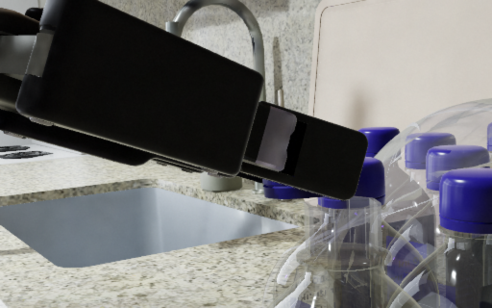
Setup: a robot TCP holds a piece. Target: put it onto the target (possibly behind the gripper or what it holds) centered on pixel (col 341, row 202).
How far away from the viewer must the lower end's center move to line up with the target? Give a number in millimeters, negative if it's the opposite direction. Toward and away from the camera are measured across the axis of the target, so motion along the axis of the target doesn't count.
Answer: -1

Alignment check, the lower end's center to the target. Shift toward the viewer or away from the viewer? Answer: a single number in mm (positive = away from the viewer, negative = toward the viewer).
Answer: -1

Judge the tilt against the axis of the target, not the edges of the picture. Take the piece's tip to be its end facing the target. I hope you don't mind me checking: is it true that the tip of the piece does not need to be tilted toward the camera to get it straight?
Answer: Yes

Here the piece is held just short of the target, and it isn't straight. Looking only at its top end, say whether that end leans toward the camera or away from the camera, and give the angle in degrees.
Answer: Away from the camera, 3°

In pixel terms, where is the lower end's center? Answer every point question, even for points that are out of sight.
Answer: (310, 192)

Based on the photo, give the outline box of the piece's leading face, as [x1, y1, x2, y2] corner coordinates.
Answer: [264, 186, 356, 199]

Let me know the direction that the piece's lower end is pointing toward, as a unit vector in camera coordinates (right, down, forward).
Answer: [0.09, 0.99, 0.05]

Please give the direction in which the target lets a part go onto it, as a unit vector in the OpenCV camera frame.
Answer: [0.04, 0.99, 0.11]

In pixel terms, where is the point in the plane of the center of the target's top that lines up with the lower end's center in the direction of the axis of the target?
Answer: (310, 202)
